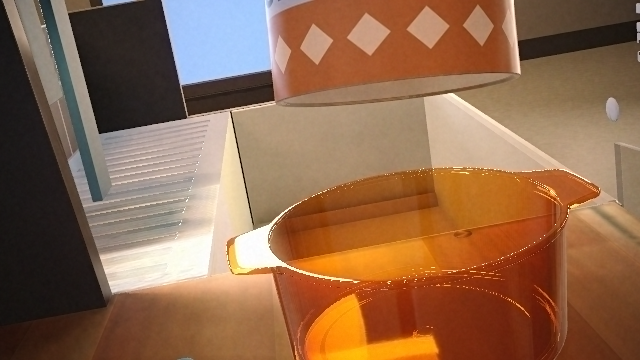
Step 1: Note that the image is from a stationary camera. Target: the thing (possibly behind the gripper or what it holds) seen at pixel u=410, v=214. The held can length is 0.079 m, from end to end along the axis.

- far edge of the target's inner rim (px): (404, 172)
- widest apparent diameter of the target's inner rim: 293 px
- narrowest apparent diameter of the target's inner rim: 104 px
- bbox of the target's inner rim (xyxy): [268, 168, 558, 278]
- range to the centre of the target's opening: 20.7 cm
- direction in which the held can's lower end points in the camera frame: [0.11, 0.99, 0.03]
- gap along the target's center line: 34.9 mm
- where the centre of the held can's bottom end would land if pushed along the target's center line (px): (411, 213)
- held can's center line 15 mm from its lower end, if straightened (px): (388, 36)
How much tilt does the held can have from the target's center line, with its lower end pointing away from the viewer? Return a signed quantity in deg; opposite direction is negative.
-16
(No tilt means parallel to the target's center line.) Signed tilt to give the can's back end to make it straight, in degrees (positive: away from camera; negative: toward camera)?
-16°
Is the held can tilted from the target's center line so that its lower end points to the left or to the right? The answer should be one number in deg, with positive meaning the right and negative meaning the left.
-2
